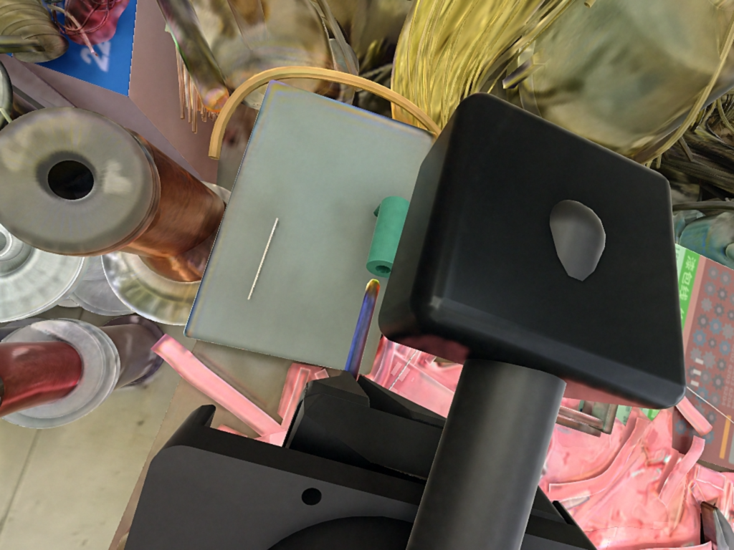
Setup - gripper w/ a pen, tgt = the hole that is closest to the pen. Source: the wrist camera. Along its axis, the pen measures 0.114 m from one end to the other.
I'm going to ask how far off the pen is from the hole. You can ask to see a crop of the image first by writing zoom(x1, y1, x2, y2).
zoom(340, 240, 440, 340)
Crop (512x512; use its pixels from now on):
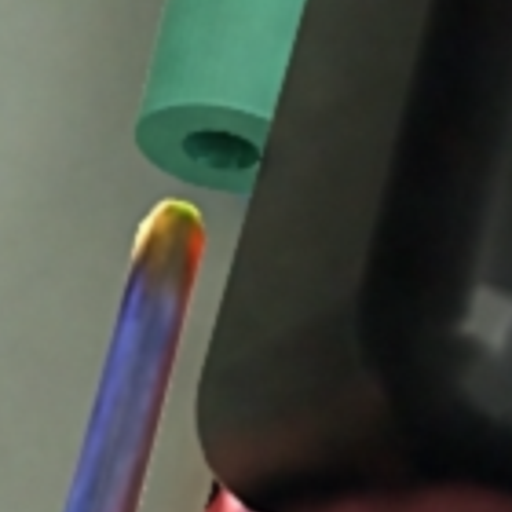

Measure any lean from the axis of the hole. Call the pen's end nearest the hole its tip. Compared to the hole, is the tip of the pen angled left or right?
Right.

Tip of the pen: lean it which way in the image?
Left

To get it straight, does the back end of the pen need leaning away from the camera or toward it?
Toward the camera

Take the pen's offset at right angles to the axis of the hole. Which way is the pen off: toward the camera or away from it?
Away from the camera, 3.8 mm.

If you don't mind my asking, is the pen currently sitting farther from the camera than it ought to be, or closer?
farther

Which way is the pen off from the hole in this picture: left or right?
left
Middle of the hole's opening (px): (220, 150)
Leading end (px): (179, 209)
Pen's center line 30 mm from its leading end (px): (120, 434)
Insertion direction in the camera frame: [0.20, -0.87, 0.45]
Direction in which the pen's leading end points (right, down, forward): [0.24, -0.89, 0.38]
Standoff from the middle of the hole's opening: 7.5 mm
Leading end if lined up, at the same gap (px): (210, 202)
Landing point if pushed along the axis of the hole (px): (190, 158)
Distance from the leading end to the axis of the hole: 5.2 mm
